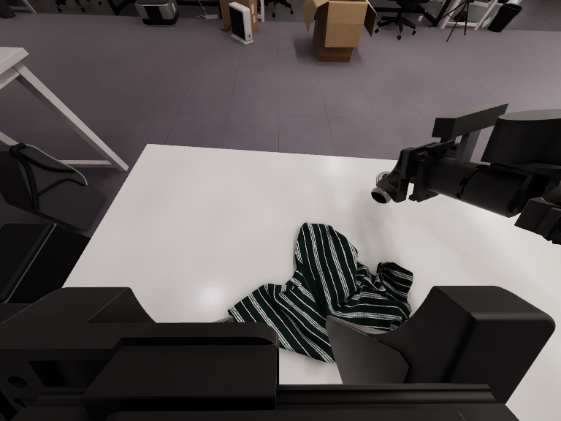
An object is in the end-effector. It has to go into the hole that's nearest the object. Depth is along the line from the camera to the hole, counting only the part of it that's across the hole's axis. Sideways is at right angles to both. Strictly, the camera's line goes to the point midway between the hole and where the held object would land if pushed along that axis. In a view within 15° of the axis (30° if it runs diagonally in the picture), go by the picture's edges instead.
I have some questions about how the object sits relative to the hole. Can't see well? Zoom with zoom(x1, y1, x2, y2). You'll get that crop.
zoom(330, 140, 430, 240)
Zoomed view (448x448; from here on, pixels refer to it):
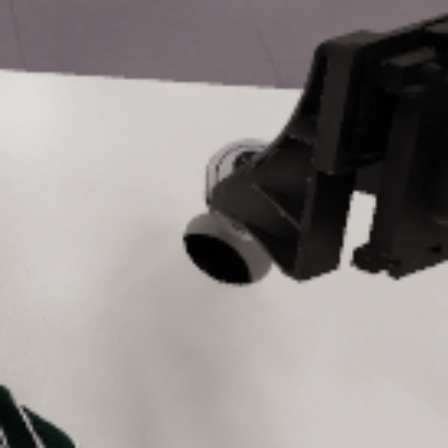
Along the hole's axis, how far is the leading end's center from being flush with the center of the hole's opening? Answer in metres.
Hard to tell from this far: about 0.024 to 0.080 m. A closer look would settle it.
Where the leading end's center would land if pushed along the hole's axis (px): (201, 252)
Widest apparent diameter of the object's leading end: 92 px
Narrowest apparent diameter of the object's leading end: 71 px
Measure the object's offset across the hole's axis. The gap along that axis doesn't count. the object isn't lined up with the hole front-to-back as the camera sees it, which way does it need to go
back, away from the camera
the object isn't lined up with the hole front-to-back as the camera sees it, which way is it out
forward, toward the camera
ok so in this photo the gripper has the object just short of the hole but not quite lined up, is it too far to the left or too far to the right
too far to the left
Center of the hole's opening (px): (228, 246)
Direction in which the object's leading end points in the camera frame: [-0.05, 0.35, 0.94]
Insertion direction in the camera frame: [-0.03, 0.48, 0.88]
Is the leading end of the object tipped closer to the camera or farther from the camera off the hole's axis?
Farther
